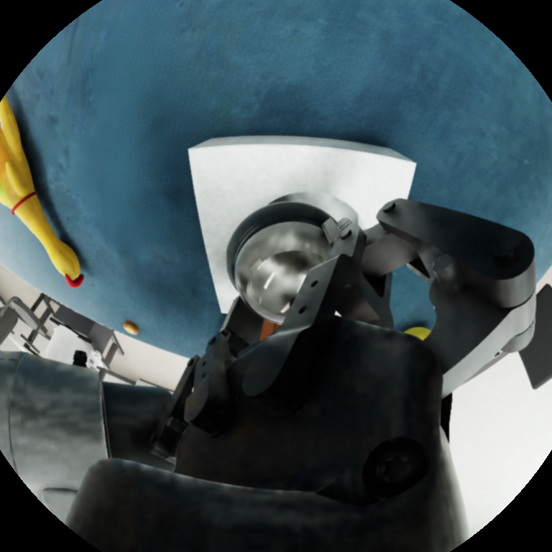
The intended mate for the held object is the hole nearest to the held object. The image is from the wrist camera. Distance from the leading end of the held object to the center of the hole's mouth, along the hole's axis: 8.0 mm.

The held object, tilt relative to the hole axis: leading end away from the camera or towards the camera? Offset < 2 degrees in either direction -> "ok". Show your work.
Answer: If it were straight, the held object would be seen about 38° from end-on
It's seen about 31° from end-on
Its tail end leans 38 - 31 = 7° towards the camera, so its leading end points away from the camera
Final answer: away
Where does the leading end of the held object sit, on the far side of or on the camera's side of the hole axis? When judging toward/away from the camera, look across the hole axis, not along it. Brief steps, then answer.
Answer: Leading end at (288, 261), hole at (307, 250)
Gap along the axis ≈ 8.0 mm
Pushed straight in, it lands at (288, 254)
Its miss has a component of 4.0 px away from the camera
Scale that way ≈ 1.19 px/mm
Offset = 4.0 / 1.19 = 3.4 mm
Final answer: far side
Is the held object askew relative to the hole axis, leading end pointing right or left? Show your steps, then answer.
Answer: Leading end at (288, 261)
30 mm back along its center line: (293, 289)
If it were straight, that would be at (286, 295)
The difference has a component of 7.0 px right
At about 1.81 px/mm, that's 7.0 / 1.81 = 3.9 mm
Its tail end leans asin(3.9 / 30) = 7° that way, so its leading end points left
Final answer: left
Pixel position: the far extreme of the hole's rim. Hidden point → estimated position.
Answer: (305, 293)
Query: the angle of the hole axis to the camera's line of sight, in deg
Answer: 36
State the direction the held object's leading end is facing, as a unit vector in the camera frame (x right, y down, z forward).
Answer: [-0.04, -0.56, 0.83]
